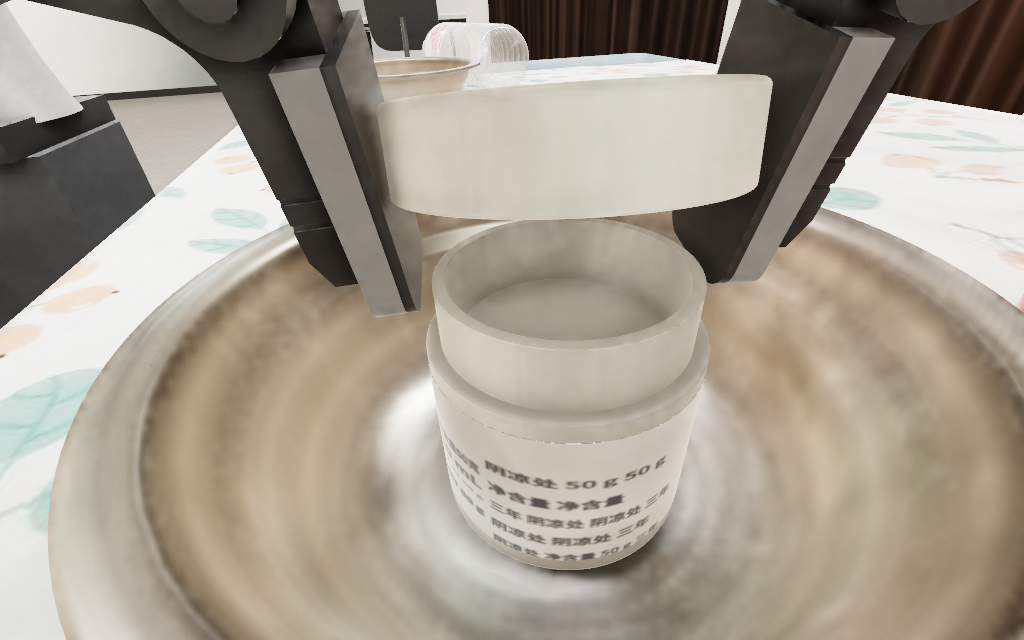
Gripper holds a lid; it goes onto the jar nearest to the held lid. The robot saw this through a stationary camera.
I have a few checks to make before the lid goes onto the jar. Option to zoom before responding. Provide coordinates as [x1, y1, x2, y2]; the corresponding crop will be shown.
[220, 60, 760, 600]
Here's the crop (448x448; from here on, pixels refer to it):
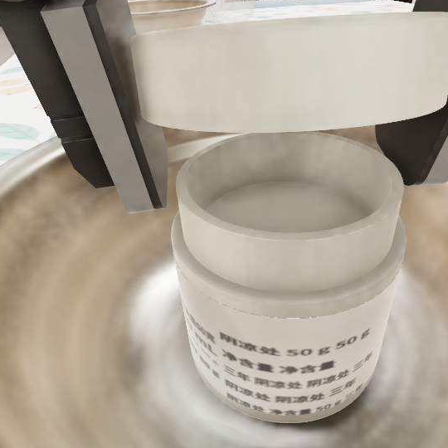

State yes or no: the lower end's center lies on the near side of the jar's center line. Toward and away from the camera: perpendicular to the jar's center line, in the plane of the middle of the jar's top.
No

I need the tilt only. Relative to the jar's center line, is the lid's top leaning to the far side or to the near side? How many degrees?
11° to the far side

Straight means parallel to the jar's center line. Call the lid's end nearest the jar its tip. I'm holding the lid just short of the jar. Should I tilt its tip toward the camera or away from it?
Away from the camera.

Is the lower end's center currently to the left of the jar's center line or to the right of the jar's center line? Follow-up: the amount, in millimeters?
0.2 mm left

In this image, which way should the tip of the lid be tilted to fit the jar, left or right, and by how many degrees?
Left, 2 degrees

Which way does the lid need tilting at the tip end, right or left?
Left

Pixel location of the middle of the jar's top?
[286, 172]

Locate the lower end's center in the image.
[286, 103]

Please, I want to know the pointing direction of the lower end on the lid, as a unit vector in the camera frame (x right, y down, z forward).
[0.06, 0.92, 0.40]

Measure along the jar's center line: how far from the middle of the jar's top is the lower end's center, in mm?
12.9 mm

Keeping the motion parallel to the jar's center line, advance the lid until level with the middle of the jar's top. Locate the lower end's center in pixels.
[285, 167]

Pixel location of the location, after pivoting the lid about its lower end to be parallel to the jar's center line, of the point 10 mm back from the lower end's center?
[288, 43]
